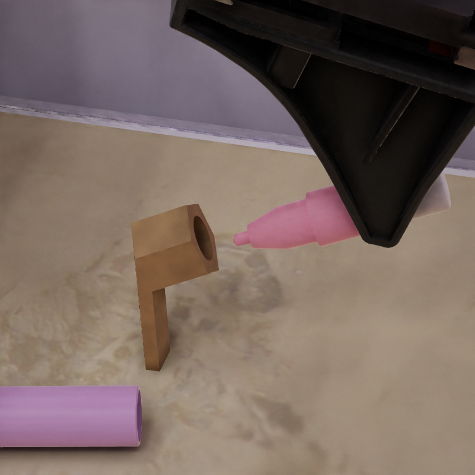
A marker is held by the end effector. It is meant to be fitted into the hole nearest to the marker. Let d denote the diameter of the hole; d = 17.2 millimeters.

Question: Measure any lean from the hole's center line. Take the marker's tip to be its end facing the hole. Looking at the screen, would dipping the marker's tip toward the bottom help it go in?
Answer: Yes

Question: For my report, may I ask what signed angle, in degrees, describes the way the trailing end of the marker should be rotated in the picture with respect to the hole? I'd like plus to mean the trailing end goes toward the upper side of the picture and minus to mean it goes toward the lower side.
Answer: +3°

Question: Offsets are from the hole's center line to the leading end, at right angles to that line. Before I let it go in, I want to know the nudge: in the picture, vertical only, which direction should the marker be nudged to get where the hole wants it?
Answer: Up

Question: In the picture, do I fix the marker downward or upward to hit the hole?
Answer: Fix it upward in the picture.

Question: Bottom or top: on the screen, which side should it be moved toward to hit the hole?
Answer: top
